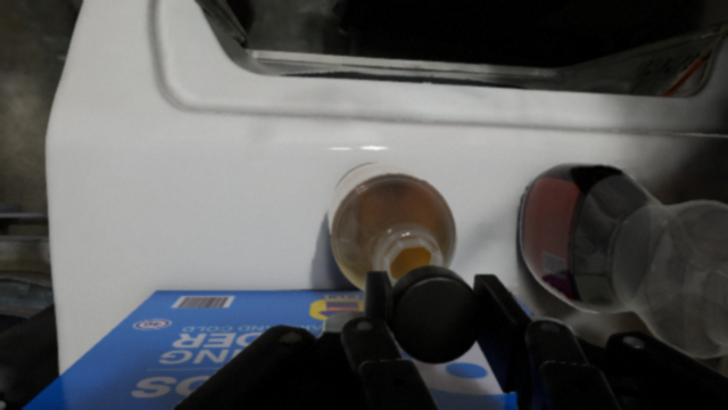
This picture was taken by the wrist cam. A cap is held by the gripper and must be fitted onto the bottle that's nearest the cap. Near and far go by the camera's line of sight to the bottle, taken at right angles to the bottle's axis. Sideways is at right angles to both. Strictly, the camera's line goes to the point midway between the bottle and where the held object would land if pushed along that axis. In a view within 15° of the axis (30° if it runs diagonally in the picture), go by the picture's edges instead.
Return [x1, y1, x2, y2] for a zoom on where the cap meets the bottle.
[350, 200, 530, 380]
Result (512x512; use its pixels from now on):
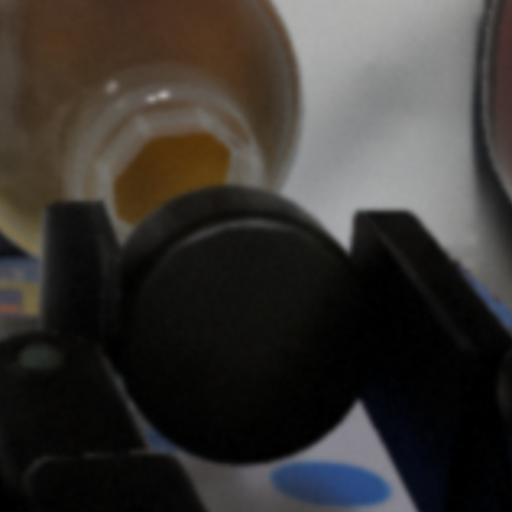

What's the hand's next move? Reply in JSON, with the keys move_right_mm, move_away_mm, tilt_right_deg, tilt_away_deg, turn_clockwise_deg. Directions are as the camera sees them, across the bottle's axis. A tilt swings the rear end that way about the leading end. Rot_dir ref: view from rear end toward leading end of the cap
{"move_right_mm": 2.1, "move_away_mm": -2.7, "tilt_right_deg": -1, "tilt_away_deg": 5, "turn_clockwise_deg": 0}
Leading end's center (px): (227, 307)
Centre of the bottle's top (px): (186, 204)
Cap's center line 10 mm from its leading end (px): (243, 332)
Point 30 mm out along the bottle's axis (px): (228, 274)
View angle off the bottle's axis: 19 degrees
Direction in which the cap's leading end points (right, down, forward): [-0.04, -0.07, 1.00]
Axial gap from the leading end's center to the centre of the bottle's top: 32.1 mm
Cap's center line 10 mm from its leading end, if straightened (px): (245, 339)
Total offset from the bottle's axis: 3.4 mm
